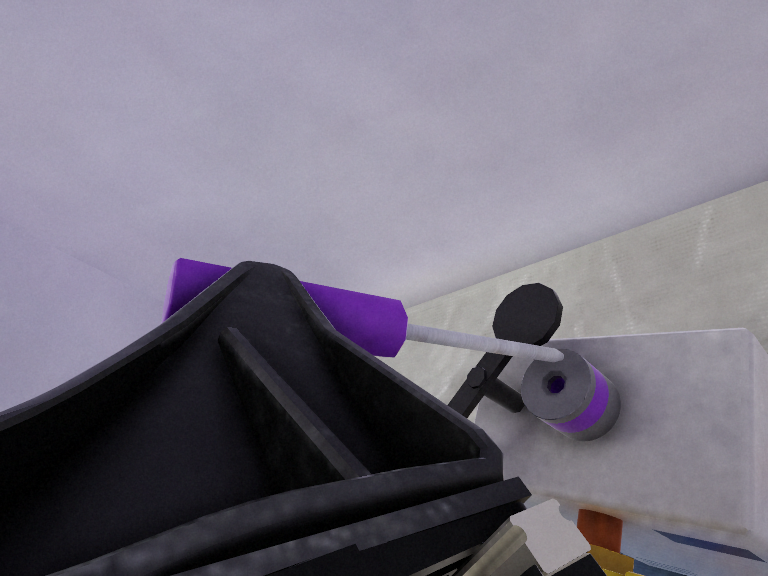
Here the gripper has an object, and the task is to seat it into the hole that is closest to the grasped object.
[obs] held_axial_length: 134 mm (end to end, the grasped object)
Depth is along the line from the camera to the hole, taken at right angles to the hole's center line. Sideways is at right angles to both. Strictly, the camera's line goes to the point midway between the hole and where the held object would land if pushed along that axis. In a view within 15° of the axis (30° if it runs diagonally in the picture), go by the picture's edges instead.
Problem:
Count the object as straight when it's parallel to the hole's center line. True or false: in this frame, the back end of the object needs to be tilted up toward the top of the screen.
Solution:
True
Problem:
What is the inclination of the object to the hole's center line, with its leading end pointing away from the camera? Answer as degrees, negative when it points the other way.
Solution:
-1
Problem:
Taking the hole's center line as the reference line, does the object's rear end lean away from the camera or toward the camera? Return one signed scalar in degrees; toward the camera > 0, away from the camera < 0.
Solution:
-1
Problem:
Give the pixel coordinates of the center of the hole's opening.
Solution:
[553, 382]
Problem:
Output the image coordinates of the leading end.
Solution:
[561, 356]
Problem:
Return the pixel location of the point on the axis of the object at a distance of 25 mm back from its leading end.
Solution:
[508, 348]
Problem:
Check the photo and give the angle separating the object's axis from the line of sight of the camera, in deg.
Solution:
43 degrees
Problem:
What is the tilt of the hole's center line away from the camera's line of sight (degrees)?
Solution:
37 degrees
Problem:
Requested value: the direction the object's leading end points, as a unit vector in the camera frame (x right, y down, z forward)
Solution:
[0.88, 0.18, 0.45]
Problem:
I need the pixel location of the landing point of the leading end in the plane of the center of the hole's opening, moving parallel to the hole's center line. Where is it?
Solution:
[568, 362]
